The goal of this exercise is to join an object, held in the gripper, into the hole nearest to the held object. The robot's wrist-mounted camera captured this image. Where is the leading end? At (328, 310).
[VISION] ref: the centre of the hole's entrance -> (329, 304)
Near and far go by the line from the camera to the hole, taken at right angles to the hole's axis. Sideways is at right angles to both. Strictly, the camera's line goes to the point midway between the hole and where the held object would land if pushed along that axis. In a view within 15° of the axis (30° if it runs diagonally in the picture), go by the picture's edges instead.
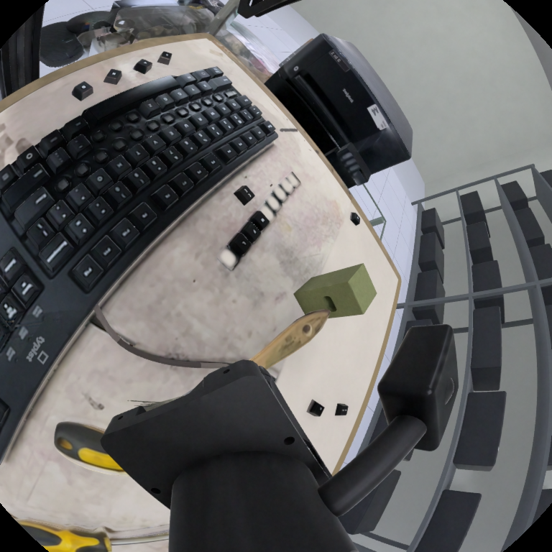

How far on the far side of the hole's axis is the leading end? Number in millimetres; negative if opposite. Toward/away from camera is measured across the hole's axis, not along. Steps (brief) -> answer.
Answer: Leading end at (328, 310), hole at (329, 304)
Gap along the axis ≈ 12.1 mm
Pushed straight in, it lands at (334, 303)
Its miss has a component of 3.8 px closer to the camera
Scale that way ≈ 0.7 px/mm
Offset = 3.8 / 0.7 = 5.4 mm
Answer: -5.4
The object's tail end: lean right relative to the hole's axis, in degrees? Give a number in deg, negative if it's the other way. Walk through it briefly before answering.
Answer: Leading end at (328, 310)
50 mm back along its center line: (290, 340)
If it were straight, that would be at (298, 345)
The difference has a component of 8.2 px left
At about 1.21 px/mm, that's 8.2 / 1.21 = 6.8 mm
Its tail end leans asin(6.8 / 50) = 8° that way, so its leading end points right
Answer: -8
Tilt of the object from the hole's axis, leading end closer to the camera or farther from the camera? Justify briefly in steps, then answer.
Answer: If it were straight, the object would be seen about 48° from end-on
It's seen about 53° from end-on
Its tail end leans 53 - 48 = 5° farther from the camera, so its leading end points closer to the camera
Answer: Closer
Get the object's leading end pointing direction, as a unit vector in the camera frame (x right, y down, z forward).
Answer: [0.74, -0.43, 0.52]
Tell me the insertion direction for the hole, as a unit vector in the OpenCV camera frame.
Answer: [0.62, -0.48, 0.62]
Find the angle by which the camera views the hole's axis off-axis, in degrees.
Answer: 47 degrees
